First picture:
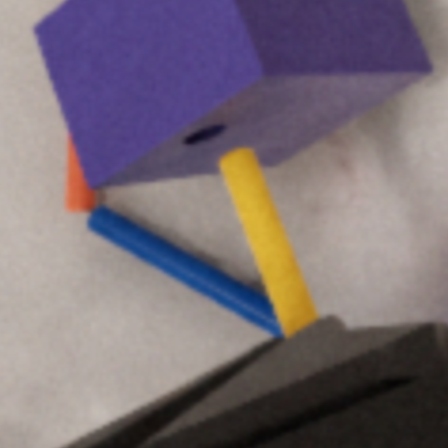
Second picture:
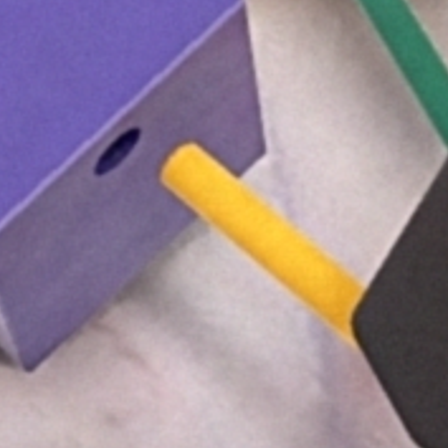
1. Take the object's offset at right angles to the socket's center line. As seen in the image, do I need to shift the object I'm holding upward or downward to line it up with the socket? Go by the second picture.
downward
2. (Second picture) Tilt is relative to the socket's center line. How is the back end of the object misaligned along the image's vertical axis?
Tilted up
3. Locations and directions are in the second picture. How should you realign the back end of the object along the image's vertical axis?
Tilt it down
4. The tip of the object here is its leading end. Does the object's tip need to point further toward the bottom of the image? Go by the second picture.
No
